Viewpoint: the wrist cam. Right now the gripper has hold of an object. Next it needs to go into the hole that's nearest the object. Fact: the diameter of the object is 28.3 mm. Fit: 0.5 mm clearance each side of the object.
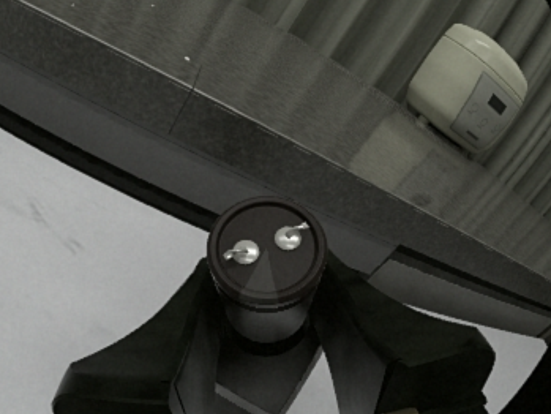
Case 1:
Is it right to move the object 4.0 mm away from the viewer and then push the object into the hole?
No. That move goes the wrong way. Tilt the object's back end 9° away from the viewer, pivoting on its leading end. Shift the object 4.0 mm toward the viewer. Then push it straight in.
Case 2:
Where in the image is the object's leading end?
(266, 304)
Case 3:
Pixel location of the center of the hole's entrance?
(266, 317)
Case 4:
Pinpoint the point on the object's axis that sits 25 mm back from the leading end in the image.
(266, 280)
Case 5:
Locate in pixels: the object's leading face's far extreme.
(264, 267)
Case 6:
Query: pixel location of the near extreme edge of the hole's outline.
(269, 356)
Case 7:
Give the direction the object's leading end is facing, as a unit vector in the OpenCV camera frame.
[0.03, 0.67, 0.74]
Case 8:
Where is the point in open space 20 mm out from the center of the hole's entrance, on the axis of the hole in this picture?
(265, 292)
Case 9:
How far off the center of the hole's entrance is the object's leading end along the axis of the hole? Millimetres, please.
2.5 mm
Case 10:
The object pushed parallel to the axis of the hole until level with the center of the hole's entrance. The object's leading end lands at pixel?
(267, 307)
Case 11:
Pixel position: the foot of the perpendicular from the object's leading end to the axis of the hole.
(266, 314)
